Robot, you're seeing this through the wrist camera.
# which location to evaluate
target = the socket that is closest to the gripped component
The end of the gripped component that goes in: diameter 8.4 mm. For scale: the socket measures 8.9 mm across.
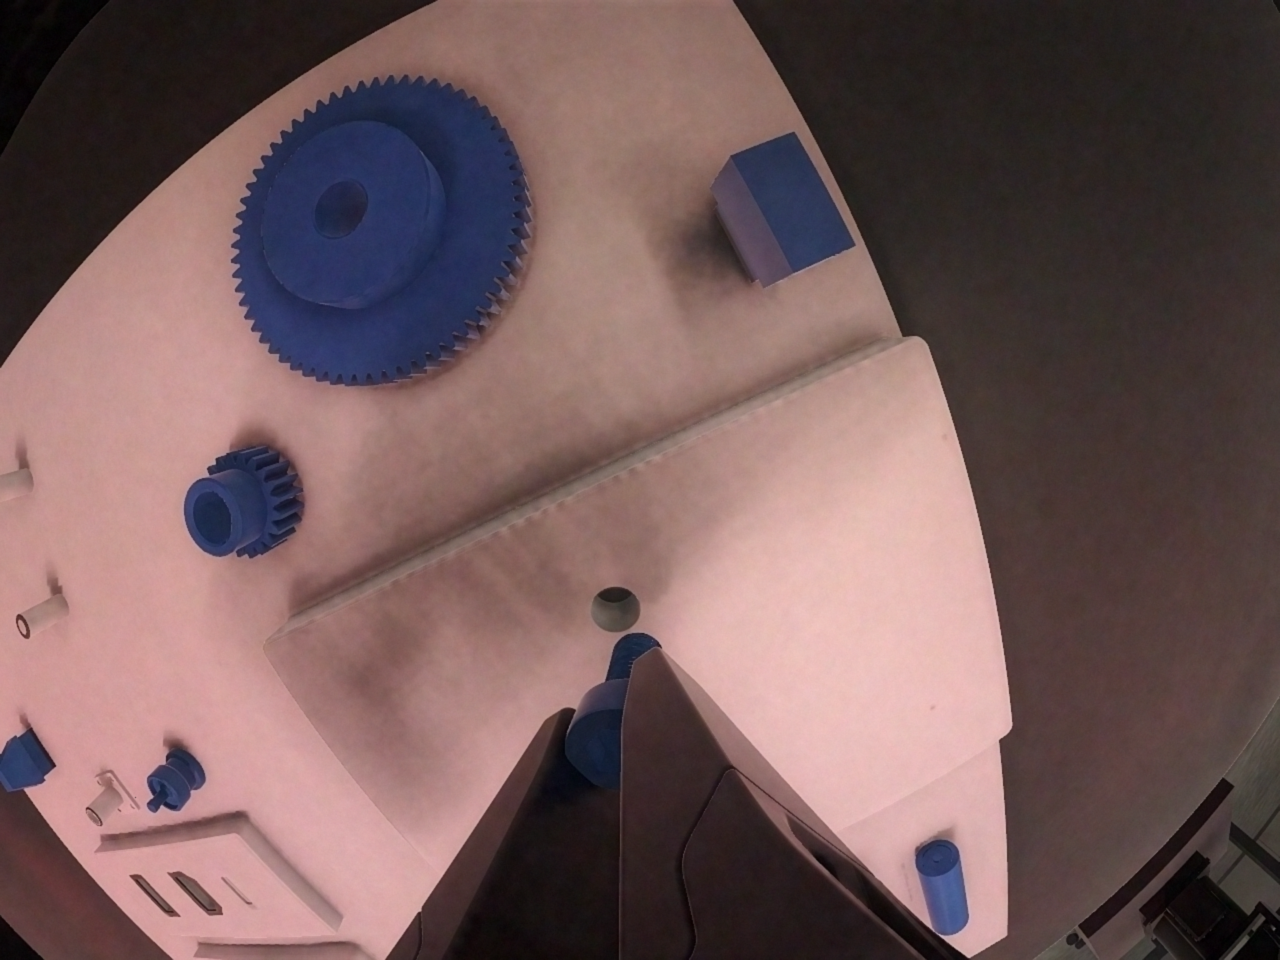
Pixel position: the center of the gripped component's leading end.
[638, 653]

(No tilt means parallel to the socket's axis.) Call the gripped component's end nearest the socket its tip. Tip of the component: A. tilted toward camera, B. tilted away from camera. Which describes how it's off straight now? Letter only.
B

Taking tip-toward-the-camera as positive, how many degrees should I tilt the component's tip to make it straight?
3 degrees

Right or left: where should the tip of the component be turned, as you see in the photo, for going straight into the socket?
left

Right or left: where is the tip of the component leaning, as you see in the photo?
right

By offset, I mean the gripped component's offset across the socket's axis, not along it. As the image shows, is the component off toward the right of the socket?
Yes

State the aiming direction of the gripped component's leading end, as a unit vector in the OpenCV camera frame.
[0.08, -0.15, 0.99]

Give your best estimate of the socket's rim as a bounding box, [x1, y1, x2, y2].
[591, 587, 640, 632]

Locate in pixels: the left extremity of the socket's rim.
[590, 612]

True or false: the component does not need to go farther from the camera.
True

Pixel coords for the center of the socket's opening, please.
[615, 610]

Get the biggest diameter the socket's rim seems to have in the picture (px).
49

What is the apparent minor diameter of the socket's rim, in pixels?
44

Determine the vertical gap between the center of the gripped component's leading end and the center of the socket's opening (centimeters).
1.2

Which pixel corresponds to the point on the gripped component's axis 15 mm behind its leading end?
[629, 699]

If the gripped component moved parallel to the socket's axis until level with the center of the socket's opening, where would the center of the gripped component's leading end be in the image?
[634, 623]
